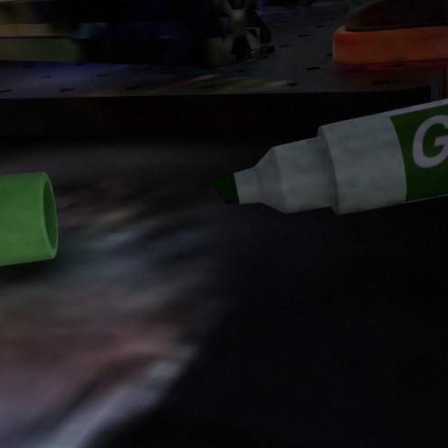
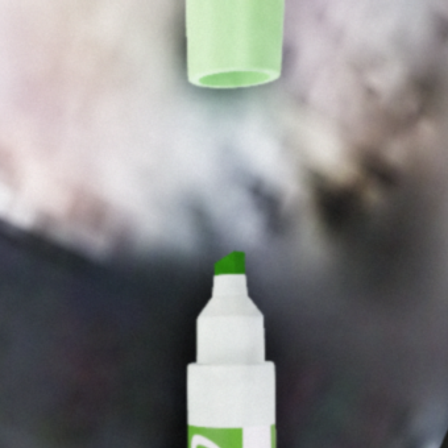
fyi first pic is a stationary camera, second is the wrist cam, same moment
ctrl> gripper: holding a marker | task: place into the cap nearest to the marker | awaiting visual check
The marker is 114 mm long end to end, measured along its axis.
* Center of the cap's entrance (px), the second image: (234, 78)
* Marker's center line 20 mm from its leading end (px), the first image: (318, 169)
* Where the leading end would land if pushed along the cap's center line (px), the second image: (233, 76)
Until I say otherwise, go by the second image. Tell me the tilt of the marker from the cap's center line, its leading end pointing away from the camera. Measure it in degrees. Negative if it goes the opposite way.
6
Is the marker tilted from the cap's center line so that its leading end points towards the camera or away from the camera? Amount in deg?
6° away
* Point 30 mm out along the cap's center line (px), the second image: (232, 241)
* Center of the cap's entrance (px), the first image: (50, 215)
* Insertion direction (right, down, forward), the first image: [-0.99, 0.11, 0.09]
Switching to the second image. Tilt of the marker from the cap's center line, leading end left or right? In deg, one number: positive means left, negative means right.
1
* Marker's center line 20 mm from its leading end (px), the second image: (233, 355)
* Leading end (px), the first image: (213, 190)
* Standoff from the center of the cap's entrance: 32.0 mm
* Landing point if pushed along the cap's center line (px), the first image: (48, 207)
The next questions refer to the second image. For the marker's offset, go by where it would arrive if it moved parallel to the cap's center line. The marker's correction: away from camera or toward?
Away from the camera.
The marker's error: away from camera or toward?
Toward the camera.
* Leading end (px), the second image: (231, 252)
